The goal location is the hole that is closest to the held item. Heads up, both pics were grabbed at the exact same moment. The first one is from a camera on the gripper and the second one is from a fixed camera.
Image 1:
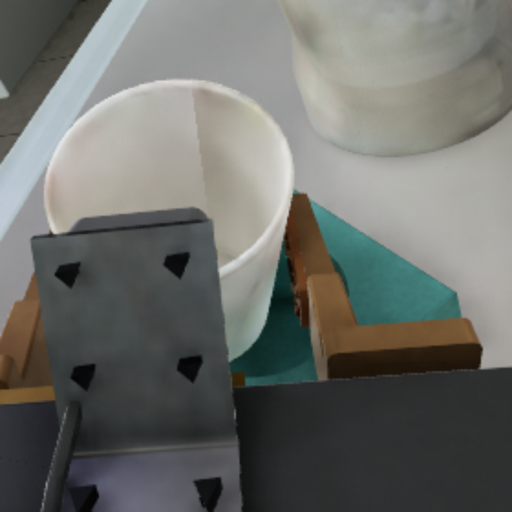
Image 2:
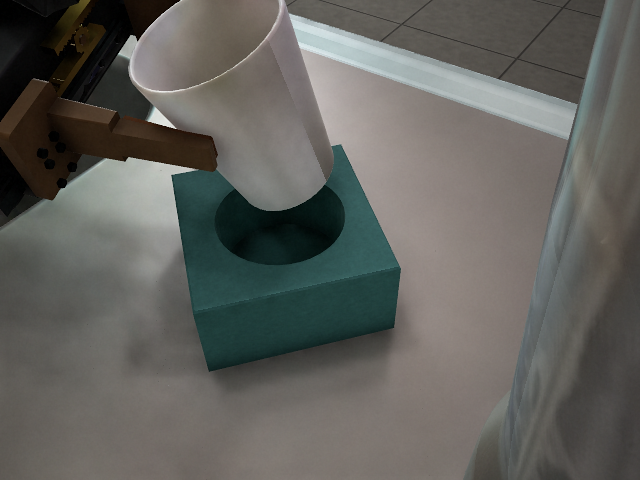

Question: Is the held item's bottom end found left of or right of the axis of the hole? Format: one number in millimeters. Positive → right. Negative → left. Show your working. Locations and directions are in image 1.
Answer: Lower end at (201, 303), hole at (263, 302)
Gap along the axis ≈ 9.5 mm
Pushed straight in, it lands at (210, 320)
Its miss has a component of 54.9 px left
Scale that way ≈ 3.0 px/mm
Offset = 54.9 / 3.0 = 18.3 mm
=> -18.3
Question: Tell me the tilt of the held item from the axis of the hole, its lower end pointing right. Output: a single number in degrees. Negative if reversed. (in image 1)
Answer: -7
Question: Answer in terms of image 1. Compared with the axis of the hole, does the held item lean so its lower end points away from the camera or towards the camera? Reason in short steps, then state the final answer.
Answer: If it were straight, the held item would be seen about 44° from end-on
It's seen about 25° from end-on
Its top leans 44 - 25 = 19° towards the camera, so its lower end points away from the camera
=> Away
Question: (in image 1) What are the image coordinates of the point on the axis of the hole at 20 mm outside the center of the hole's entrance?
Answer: (244, 263)
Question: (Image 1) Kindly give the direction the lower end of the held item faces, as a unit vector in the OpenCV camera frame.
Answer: [0.14, 0.57, 0.81]
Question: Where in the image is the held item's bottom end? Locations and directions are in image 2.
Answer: (287, 172)
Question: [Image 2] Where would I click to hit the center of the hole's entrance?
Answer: (279, 216)
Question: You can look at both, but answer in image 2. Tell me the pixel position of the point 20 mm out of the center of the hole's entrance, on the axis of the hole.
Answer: (276, 181)
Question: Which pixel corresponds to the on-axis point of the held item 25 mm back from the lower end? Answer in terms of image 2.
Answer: (264, 133)
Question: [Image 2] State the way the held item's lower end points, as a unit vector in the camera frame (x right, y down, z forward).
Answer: [0.35, 0.56, 0.75]
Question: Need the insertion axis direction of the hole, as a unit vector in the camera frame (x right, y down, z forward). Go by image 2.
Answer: [0.02, 0.69, 0.72]
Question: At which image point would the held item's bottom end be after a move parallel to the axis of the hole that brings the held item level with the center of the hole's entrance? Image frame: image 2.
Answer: (289, 188)
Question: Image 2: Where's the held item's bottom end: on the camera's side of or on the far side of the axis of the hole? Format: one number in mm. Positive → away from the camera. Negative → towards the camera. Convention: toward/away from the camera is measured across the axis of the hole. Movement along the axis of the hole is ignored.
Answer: 17.9
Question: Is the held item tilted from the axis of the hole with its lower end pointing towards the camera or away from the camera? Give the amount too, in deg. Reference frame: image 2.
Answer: 5° away
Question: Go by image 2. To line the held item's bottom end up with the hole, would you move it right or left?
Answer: Left
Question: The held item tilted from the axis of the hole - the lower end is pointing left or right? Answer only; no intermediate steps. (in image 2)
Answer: Right
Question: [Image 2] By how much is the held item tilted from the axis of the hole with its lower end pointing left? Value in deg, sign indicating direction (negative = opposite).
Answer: -20
